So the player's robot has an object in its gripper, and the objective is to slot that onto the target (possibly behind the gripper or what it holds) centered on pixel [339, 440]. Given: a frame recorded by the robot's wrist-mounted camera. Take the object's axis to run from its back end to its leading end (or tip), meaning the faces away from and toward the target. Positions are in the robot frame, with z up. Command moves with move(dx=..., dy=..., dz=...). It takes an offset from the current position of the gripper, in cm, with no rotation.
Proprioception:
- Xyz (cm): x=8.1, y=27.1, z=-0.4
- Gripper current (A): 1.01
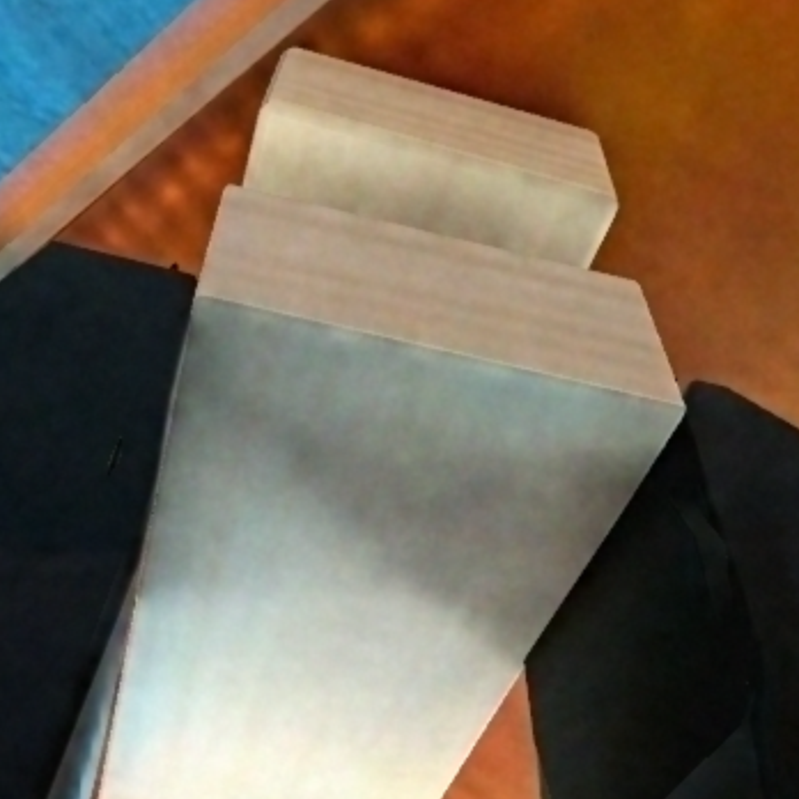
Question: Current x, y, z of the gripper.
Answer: x=8.1, y=27.1, z=-0.4
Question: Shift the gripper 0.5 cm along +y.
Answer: move(dx=0.0, dy=0.5, dz=0.0)
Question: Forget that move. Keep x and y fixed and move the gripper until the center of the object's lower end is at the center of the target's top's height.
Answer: move(dx=0.0, dy=0.0, dz=-1.4)
